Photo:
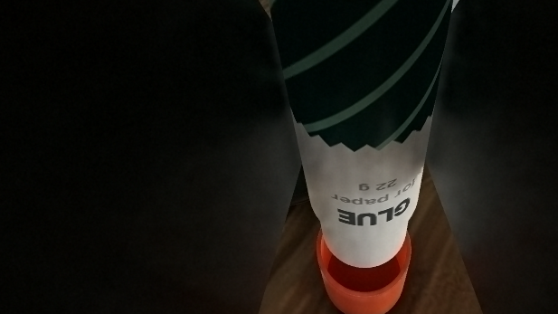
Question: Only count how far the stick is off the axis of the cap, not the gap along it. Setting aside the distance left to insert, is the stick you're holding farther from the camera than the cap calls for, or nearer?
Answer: Farther

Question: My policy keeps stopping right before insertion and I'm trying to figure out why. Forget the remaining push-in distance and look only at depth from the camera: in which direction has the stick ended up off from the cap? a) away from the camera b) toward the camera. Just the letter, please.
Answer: a

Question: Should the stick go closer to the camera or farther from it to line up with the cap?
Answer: Closer

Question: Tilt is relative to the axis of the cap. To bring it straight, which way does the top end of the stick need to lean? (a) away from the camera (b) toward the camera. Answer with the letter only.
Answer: b

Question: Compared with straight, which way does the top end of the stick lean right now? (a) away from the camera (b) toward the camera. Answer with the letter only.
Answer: a
